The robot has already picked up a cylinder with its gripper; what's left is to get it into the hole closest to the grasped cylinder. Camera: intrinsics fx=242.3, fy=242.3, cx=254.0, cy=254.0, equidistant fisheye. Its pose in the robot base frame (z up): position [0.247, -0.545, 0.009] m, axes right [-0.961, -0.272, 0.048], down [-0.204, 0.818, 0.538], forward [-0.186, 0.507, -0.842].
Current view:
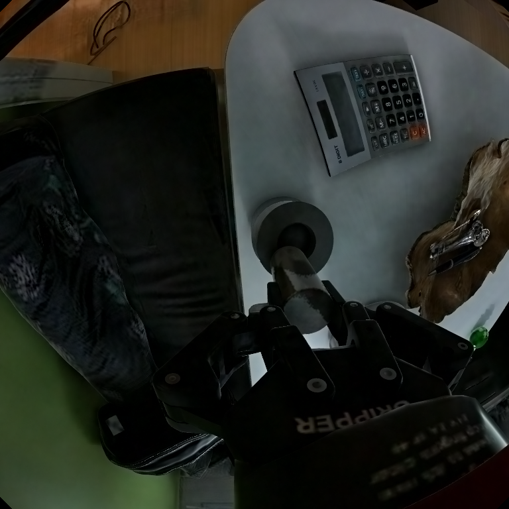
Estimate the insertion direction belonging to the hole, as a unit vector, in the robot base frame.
[0.00, 0.34, -0.94]
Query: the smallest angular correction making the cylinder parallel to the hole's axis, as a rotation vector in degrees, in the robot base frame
[7, -5, -2]
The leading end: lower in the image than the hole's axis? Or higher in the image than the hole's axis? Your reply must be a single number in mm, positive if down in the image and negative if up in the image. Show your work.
Leading end at (288, 263), hole at (297, 242)
Gap along the axis ≈ 5.3 mm
Pushed straight in, it lands at (286, 261)
Its miss has a component of 18.6 px down in the image
Scale that way ≈ 1.09 px/mm
Offset = 18.6 / 1.09 = 17.1 mm
So: +17.1
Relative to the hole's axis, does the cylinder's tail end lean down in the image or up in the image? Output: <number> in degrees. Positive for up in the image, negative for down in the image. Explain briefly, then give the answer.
Leading end at (288, 263)
50 mm back along its center line: (298, 288)
If it were straight, that would be at (307, 282)
The difference has a component of 6.4 px down in the image
At about 1.36 px/mm, that's 6.4 / 1.36 = 4.7 mm
Its tail end leans asin(4.7 / 50) = 5° that way, so its leading end points up in the image
So: -5
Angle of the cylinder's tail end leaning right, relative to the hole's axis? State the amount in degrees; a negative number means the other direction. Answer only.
-7
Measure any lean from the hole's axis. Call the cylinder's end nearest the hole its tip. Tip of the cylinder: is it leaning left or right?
Right.
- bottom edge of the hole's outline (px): (296, 262)
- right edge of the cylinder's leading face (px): (306, 263)
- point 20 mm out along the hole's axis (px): (304, 247)
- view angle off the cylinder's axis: 22°
